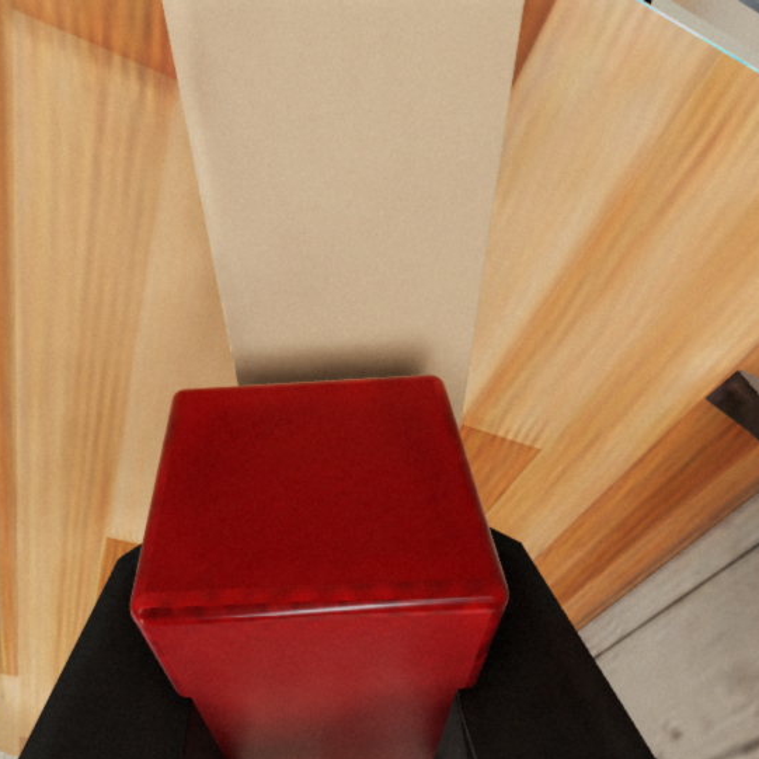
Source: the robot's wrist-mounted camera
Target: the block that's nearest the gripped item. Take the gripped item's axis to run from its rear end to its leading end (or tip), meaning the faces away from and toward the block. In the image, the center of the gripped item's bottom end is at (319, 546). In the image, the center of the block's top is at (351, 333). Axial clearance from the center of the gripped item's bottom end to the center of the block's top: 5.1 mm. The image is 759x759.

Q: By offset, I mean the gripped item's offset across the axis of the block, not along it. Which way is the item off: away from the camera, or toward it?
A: away
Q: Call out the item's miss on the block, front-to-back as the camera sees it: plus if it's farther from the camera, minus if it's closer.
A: +31.0 mm
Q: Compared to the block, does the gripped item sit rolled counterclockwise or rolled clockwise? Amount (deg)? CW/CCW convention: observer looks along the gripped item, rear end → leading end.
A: clockwise, 1 degree
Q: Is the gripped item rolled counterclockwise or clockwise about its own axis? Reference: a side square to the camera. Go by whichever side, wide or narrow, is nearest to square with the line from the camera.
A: counterclockwise
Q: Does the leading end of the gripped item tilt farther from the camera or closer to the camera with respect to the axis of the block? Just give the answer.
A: closer
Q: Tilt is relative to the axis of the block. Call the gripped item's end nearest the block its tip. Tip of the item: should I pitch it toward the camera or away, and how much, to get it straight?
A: Away, 3°
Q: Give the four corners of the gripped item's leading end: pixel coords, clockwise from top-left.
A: (171, 384), (444, 364), (405, 639), (250, 646)
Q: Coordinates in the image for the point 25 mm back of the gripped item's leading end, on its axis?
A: (325, 705)
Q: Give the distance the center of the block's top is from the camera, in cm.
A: 7.0 cm
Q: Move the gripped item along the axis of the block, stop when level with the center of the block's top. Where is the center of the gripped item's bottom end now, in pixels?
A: (318, 522)
